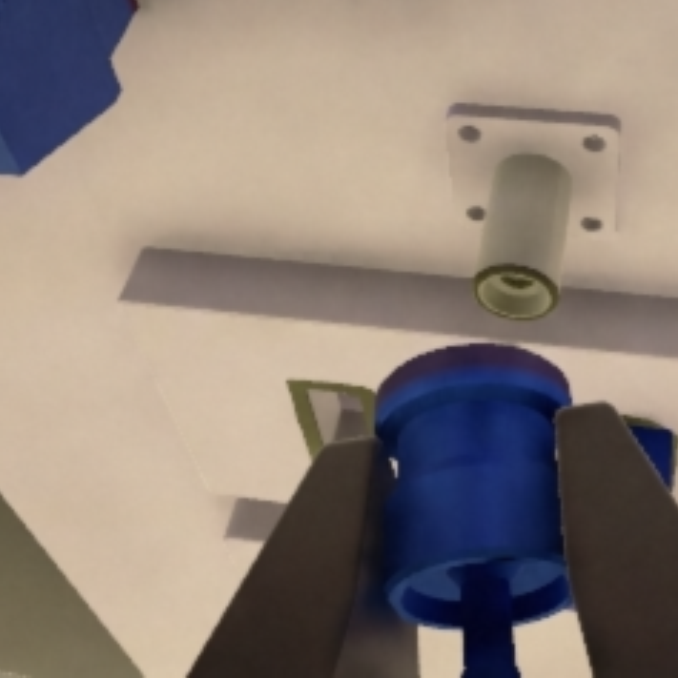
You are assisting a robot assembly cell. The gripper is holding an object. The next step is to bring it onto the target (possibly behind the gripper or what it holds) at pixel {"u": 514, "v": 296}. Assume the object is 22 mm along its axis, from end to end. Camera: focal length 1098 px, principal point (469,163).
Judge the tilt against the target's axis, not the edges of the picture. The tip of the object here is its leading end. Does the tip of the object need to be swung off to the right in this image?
Yes.
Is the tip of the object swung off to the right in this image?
No.
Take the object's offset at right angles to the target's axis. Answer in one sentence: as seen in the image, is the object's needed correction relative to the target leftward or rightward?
Its needed correction is rightward.
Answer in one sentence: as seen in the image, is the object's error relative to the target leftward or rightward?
Its error is leftward.
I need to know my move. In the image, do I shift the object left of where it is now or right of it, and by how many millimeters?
Right of it, 2.2 mm
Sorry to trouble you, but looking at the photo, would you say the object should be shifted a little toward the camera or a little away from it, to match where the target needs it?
away
